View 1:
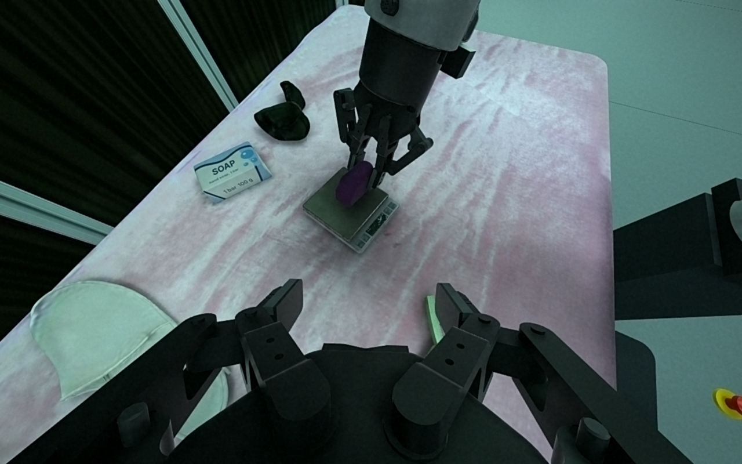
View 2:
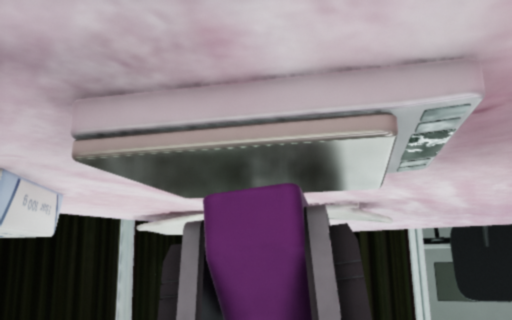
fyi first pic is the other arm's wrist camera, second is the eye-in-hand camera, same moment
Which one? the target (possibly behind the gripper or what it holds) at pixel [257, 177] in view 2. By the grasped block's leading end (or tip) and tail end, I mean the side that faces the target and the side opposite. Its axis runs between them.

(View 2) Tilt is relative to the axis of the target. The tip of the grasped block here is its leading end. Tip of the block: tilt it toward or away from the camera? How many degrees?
Toward, 7°
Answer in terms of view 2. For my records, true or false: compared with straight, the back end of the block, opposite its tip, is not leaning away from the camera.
True
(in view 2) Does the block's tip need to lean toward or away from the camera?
It needs to lean toward the camera.
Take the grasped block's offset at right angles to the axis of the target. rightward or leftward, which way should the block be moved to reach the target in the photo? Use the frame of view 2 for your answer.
leftward
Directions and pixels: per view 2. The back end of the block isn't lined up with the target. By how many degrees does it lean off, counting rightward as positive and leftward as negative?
+4°
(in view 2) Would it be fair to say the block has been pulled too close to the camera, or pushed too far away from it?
pulled
